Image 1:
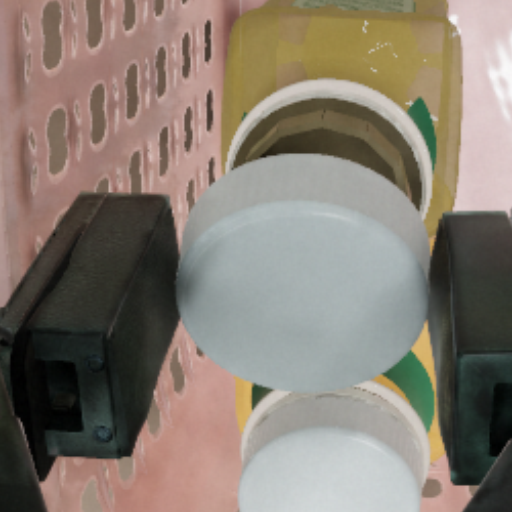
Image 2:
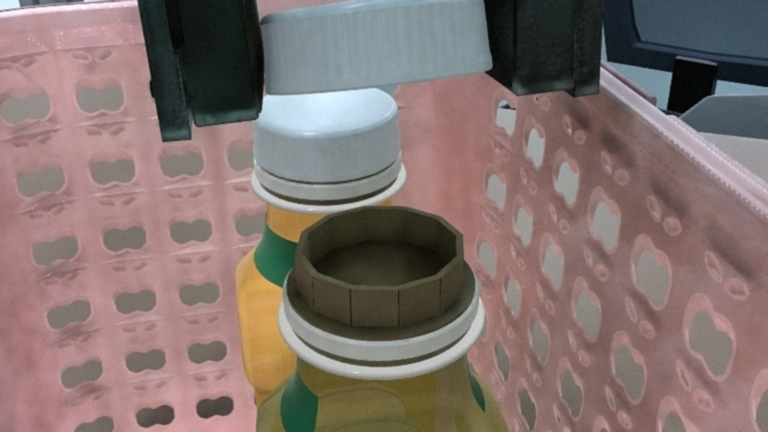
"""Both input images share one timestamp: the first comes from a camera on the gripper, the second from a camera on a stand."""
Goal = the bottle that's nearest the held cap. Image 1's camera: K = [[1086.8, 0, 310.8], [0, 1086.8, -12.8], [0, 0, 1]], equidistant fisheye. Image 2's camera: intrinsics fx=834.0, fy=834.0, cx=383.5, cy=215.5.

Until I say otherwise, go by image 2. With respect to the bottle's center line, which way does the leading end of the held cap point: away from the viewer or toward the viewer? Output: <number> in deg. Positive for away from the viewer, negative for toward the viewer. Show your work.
If it were straight, the held cap would be seen about 70° from end-on
It's seen about 87° from end-on
Its rear end leans 87 - 70 = 17° away from the viewer, so its leading end points toward the viewer
=> -17

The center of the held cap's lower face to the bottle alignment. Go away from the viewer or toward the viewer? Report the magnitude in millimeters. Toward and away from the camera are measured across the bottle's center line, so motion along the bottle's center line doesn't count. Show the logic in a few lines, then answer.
Image 2: leading end at [378, 81], bottle at [380, 243]
Image 1: leading end at [305, 254], bottle at [321, 206]
Let g be the gap along the axis, d the offset away from image 2's camera, and s the offset to the right in image 2
s ≈ 0.2 mm
In image 2 it looks 27.8 mm out along the axis: 0.86 g + 0.51 d = 27.8
In image 1 it looks 8.1 mm out along the axis: 0.33 g + 0.94 d + 0.06 s = 8.1
Solving: g = 34.4 mm, d = -3.5 mm
=> 3.5 mm away

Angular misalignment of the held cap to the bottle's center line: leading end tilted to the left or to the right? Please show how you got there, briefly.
Leading end at [378, 81]
10 mm back along its center line: [372, 21]
If it were straight, that would be at [378, 23]
The difference has a component of 5.8 px to the left
At about 5.96 px/mm, that's 5.8 / 5.96 = 1.0 mm
Its rear end leans asin(1.0 / 10) = 6° that way, so its leading end points to the right
=> Right

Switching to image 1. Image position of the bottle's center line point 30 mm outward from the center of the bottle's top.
[305, 264]

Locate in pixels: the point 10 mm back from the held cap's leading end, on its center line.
[302, 296]

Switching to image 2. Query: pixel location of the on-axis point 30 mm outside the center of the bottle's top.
[378, 98]

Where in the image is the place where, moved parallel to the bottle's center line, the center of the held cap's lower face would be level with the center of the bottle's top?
[381, 252]

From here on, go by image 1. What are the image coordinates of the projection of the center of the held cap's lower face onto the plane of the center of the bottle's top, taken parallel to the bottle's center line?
[323, 189]
